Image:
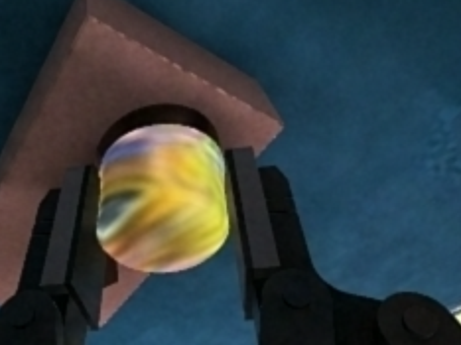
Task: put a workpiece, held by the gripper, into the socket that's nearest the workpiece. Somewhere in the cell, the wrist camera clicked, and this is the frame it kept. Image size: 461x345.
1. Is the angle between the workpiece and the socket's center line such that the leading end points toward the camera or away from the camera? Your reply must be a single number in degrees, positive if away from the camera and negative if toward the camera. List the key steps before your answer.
If it were straight, the workpiece would be seen about 40° from end-on
It's seen about 45° from end-on
Its rear end leans 45 - 40 = 5° away from the camera, so its leading end points toward the camera
Answer: -5
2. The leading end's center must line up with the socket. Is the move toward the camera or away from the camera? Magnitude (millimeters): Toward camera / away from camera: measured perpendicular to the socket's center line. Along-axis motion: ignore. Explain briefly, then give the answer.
Leading end at [162, 172], socket at [158, 158]
Gap along the axis ≈ 6.0 mm
Pushed straight in, it lands at [159, 159]
Its miss has a component of 0.5 px away from the camera
Scale that way ≈ 2.7 px/mm
Offset = 0.5 / 2.7 = 0.2 mm
Answer: 0.2 mm toward
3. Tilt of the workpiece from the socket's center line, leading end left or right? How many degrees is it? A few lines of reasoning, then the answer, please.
Leading end at [162, 172]
20 mm back along its center line: [163, 228]
If it were straight, that would be at [173, 222]
The difference has a component of 11.2 px left
At about 4.01 px/mm, that's 11.2 / 4.01 = 2.8 mm
Its rear end leans asin(2.8 / 20) = 8° that way, so its leading end points right
Answer: 8° right
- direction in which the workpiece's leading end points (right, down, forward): [-0.01, -0.75, 0.67]
